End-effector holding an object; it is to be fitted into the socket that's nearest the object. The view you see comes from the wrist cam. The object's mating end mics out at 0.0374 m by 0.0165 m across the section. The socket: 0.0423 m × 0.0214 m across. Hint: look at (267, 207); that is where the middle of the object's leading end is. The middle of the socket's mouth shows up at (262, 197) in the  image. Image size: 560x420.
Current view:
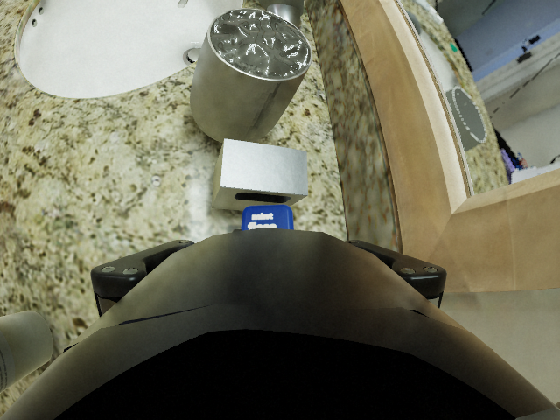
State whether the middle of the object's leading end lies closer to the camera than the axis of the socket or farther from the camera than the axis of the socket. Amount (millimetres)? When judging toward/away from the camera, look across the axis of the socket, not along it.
Hard to tell from this view: somewhere between 12.0 mm closer and 1.0 mm farther. I'd look again from closer, or from another side.
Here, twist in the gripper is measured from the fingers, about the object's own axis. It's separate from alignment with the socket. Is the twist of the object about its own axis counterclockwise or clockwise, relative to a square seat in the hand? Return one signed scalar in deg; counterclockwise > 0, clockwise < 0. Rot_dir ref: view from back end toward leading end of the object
7
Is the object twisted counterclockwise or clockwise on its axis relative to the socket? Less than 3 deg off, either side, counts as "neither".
counterclockwise
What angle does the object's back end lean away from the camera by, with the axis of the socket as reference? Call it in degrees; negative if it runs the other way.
-14
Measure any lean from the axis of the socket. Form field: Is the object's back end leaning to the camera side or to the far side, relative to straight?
The back end leans 14° to the camera side.
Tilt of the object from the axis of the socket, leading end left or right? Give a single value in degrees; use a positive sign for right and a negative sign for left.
0
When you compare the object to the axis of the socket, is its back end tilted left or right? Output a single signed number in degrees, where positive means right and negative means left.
0
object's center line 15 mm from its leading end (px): (267, 226)
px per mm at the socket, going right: 1.3
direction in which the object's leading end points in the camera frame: [0.00, -0.89, 0.45]
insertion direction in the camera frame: [0.00, -0.98, 0.22]
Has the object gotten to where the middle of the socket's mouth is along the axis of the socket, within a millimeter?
no
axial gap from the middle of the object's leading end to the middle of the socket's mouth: 9.3 mm
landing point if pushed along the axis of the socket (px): (268, 195)
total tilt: 14 deg
